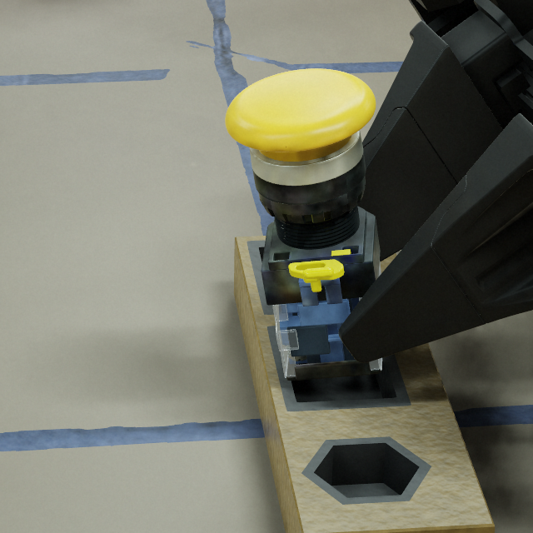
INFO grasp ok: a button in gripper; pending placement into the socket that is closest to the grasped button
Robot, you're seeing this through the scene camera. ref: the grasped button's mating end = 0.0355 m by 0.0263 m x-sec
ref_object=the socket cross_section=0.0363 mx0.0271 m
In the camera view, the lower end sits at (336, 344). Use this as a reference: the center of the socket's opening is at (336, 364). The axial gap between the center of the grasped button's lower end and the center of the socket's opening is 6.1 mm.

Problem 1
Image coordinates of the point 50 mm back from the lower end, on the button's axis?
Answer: (311, 186)
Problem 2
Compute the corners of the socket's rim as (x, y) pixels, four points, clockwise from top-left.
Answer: (279, 333), (374, 328), (397, 397), (296, 402)
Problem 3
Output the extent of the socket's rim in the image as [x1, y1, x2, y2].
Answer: [279, 328, 397, 402]
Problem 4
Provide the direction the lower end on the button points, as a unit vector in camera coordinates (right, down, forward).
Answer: [0.15, 0.84, 0.51]
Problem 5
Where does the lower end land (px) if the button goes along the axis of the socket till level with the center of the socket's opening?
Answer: (335, 363)
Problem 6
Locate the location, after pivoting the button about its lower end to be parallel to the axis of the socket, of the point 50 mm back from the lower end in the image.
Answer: (342, 180)
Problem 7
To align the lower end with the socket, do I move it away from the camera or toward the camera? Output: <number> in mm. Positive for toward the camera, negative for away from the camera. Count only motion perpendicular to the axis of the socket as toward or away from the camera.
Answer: 0.6
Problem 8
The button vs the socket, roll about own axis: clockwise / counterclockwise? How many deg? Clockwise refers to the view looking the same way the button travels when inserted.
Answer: Clockwise, 11°
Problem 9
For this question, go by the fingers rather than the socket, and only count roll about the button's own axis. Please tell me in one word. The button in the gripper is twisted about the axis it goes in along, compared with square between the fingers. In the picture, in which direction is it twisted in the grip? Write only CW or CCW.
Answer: CW
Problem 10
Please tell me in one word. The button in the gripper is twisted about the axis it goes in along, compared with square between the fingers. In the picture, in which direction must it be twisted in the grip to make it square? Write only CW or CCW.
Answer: CCW
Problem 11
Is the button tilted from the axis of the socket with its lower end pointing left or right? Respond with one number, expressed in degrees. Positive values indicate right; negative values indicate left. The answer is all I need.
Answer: 9
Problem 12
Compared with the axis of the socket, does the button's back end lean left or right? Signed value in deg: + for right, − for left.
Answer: -9
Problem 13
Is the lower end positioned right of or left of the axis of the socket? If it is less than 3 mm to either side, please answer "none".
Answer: none
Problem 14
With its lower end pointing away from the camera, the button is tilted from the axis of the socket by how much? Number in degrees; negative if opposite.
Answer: 3
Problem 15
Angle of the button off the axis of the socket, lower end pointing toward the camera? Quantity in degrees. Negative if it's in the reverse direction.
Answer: -3
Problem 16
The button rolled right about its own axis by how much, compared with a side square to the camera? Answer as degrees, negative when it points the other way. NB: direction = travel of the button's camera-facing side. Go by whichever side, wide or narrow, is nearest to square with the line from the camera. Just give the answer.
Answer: -8
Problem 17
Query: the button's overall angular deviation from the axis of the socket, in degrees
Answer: 10°
